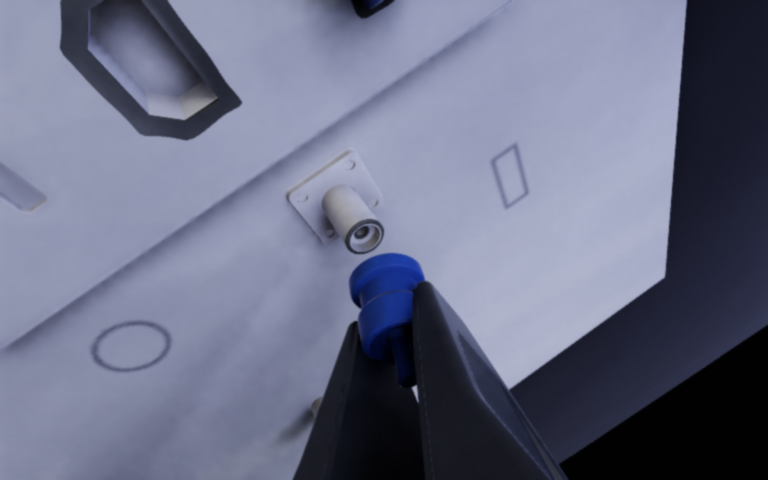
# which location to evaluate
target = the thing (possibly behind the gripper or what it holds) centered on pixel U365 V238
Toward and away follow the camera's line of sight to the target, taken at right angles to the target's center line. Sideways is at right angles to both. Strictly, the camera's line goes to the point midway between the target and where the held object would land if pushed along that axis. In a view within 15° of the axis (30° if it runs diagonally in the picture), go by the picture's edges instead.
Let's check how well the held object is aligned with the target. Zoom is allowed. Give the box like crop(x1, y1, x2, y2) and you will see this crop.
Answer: crop(300, 140, 580, 420)
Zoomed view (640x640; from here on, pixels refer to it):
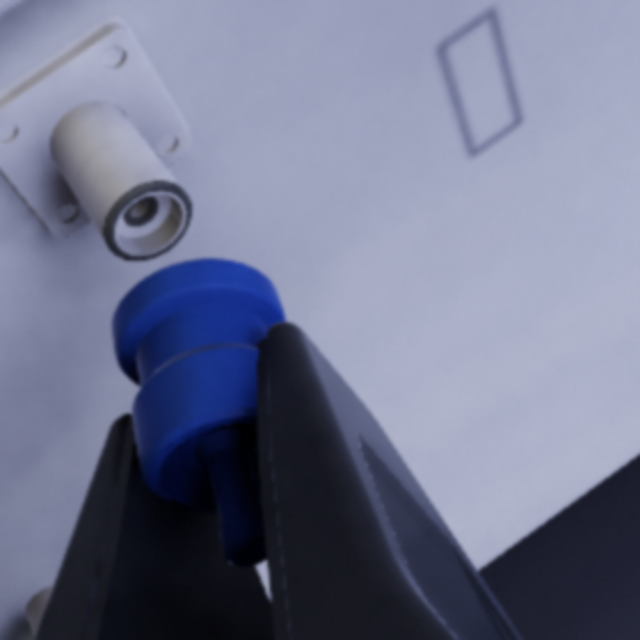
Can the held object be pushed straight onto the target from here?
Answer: No. Tilt the held object's tail end 16° right, pivoting on its leading end. Move the held object 1 mm right and 2 mm toward the camera. Then slide it straight on.
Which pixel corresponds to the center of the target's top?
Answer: (150, 224)
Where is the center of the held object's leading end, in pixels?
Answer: (195, 315)
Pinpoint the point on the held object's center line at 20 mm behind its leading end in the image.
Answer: (246, 532)
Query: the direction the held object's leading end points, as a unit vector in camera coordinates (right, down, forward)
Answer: [-0.17, -0.68, 0.71]
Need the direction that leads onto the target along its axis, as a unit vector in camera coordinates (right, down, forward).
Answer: [-0.42, -0.56, 0.71]
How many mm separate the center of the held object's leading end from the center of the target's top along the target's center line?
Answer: 10 mm
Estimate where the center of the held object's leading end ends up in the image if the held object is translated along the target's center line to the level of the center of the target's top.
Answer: (147, 244)
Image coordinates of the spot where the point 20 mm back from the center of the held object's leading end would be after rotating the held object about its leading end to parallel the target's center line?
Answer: (320, 496)
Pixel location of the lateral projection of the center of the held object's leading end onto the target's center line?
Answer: (200, 294)
